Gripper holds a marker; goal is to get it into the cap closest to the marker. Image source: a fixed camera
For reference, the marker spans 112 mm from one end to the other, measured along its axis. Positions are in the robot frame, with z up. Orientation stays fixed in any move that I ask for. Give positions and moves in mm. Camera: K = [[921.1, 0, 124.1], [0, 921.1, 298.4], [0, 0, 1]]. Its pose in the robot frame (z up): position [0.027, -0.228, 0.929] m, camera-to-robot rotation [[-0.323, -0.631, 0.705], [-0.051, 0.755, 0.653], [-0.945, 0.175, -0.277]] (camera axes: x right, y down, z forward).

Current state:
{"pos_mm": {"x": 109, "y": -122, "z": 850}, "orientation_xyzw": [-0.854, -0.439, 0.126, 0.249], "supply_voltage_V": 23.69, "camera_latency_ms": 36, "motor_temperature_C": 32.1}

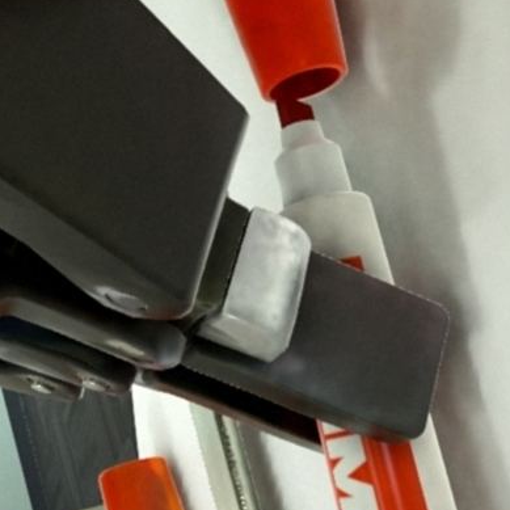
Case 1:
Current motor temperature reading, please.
32.1 C
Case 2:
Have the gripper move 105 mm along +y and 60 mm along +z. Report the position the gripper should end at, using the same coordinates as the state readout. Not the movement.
{"x": 109, "y": -17, "z": 910}
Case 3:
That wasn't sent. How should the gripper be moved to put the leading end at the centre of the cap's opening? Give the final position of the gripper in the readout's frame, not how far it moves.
{"x": 108, "y": -125, "z": 848}
